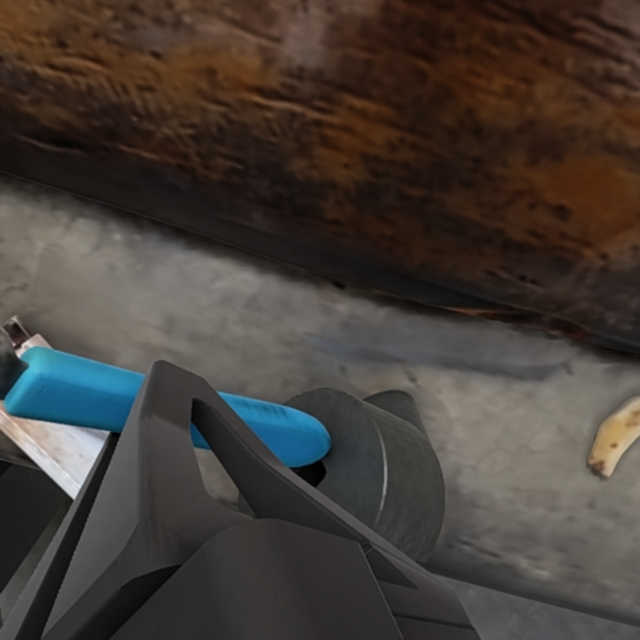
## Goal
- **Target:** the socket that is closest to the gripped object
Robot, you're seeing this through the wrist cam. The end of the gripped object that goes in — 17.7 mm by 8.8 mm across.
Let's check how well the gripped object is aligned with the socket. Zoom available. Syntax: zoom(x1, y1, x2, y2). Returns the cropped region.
zoom(190, 310, 400, 520)
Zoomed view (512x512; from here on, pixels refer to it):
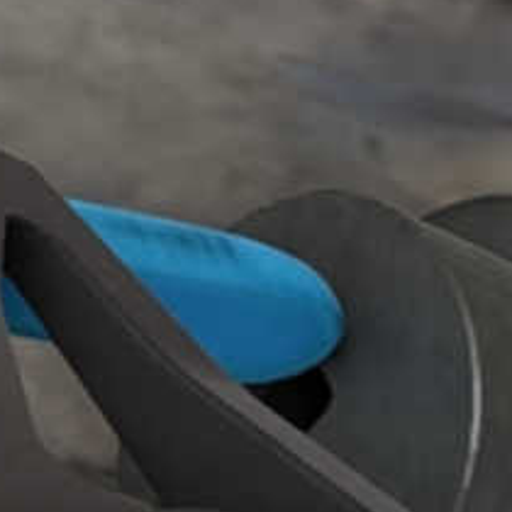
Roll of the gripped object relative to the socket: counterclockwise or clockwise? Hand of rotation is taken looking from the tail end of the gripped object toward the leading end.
Clockwise
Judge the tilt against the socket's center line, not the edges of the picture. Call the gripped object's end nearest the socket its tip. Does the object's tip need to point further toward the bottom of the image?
Yes
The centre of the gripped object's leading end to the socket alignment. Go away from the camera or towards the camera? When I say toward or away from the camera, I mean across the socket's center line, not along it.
Away
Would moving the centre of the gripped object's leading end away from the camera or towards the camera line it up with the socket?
Away
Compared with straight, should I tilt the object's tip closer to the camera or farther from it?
Closer to the camera.
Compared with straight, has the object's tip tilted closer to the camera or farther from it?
Farther from the camera.
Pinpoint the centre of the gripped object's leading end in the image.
(318, 331)
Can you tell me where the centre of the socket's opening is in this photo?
(278, 419)
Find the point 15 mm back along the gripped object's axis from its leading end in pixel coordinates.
(247, 316)
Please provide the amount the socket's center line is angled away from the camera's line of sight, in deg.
44
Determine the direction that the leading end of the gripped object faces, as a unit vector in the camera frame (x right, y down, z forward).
[0.58, 0.29, 0.76]
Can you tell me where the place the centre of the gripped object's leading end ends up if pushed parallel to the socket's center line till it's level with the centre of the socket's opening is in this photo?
(324, 333)
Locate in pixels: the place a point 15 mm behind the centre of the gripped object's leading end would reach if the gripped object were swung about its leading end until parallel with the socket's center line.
(240, 303)
